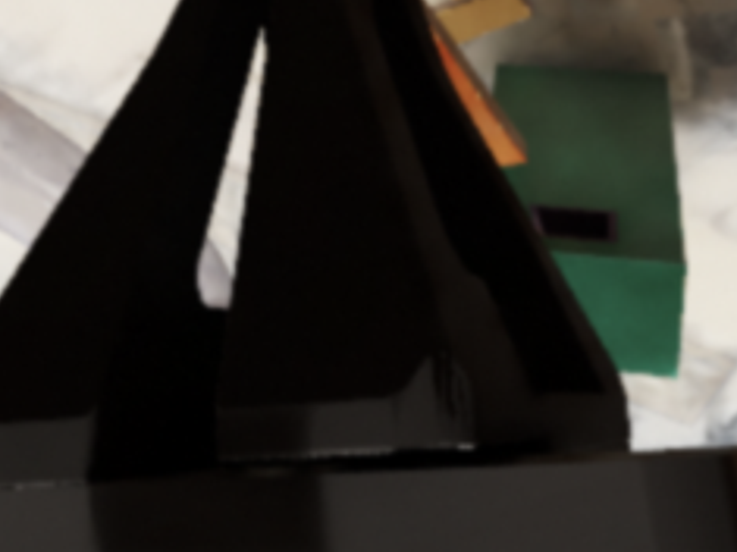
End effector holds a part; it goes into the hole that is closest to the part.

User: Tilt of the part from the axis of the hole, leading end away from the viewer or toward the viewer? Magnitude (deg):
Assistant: away, 24 degrees

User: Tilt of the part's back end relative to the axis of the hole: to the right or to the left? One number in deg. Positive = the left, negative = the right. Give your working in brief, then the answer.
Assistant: Leading end at [498, 156]
10 mm back along its center line: [480, 134]
If it were straight, that would be at [497, 115]
The difference has a component of 15.9 px to the left
At about 5.46 px/mm, that's 15.9 / 5.46 = 2.9 mm
Its back end leans asin(2.9 / 10) = 17° that way, so its leading end points to the right
So: 17

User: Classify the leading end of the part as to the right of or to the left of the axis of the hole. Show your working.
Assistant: Leading end at [498, 156], hole at [571, 223]
Gap along the axis ≈ 14.2 mm
Pushed straight in, it lands at [499, 212]
Its miss has a component of 72.0 px to the left
Scale that way ≈ 5.23 px/mm
Offset = 72.0 / 5.23 = 13.8 mm
So: left

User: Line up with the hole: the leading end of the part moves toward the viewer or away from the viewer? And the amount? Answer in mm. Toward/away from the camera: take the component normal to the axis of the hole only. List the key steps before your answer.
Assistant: Leading end at [498, 156], hole at [571, 223]
Gap along the axis ≈ 14.2 mm
Pushed straight in, it lands at [499, 212]
Its miss has a component of 6.9 px away from the viewer
Scale that way ≈ 3.85 px/mm
Offset = 6.9 / 3.85 = 1.8 mm
So: toward, 1.8 mm

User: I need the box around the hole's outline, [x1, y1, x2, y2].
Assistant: [536, 207, 608, 239]
